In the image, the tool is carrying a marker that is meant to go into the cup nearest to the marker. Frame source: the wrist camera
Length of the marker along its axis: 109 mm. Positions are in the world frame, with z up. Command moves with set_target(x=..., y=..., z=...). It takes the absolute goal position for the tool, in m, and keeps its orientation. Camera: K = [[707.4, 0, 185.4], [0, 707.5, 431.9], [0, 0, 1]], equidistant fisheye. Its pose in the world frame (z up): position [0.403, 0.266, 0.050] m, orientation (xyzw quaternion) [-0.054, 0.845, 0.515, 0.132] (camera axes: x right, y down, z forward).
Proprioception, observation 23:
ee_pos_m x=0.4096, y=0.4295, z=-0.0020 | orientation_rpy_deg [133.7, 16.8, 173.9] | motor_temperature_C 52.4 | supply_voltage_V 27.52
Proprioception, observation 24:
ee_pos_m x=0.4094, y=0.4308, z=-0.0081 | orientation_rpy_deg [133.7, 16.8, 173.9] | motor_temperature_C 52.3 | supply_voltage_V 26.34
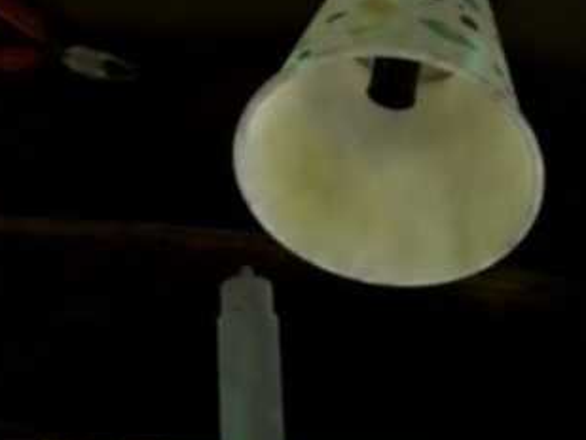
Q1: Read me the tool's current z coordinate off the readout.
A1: -0.0081 m
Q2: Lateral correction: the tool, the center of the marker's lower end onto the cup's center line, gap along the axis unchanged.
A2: set_target(x=0.3755, y=0.4172, z=-0.0081)
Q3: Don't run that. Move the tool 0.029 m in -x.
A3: set_target(x=0.3804, y=0.4308, z=-0.0081)
